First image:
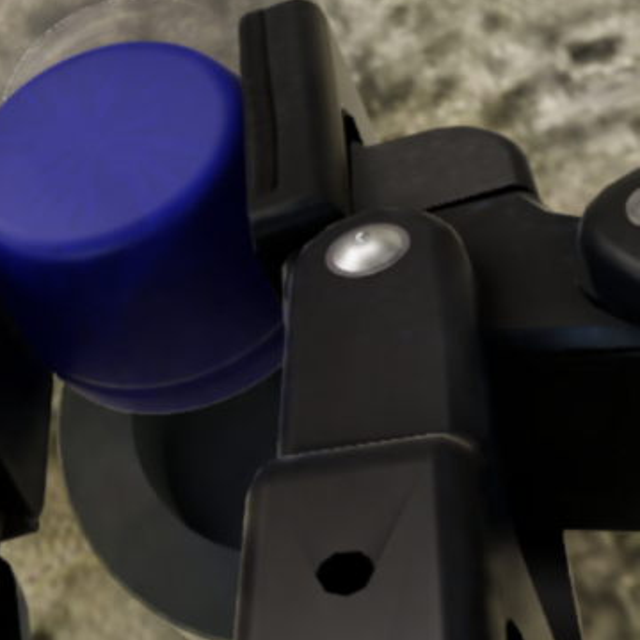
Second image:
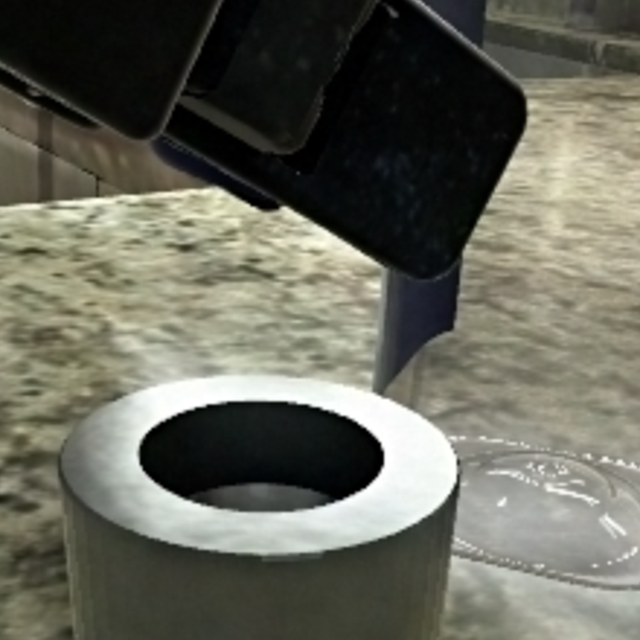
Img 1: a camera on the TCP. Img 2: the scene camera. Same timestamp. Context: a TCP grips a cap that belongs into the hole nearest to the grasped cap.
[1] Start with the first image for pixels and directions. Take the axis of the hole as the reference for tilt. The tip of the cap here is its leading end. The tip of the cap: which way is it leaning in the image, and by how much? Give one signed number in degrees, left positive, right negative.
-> -2°

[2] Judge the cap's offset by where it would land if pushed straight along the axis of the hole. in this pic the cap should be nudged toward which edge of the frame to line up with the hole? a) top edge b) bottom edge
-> b

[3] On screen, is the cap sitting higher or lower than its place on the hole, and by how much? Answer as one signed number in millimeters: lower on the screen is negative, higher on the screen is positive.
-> +1 mm

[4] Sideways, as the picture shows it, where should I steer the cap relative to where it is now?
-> Further right

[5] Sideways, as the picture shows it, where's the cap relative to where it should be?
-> Too far left

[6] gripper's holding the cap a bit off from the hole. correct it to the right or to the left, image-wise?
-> to the right

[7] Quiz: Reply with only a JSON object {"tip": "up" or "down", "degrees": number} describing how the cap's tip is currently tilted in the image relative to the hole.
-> {"tip": "down", "degrees": 16}

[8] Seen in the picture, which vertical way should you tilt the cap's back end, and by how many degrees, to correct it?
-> Down, 16°

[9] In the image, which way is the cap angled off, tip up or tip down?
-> Tip down
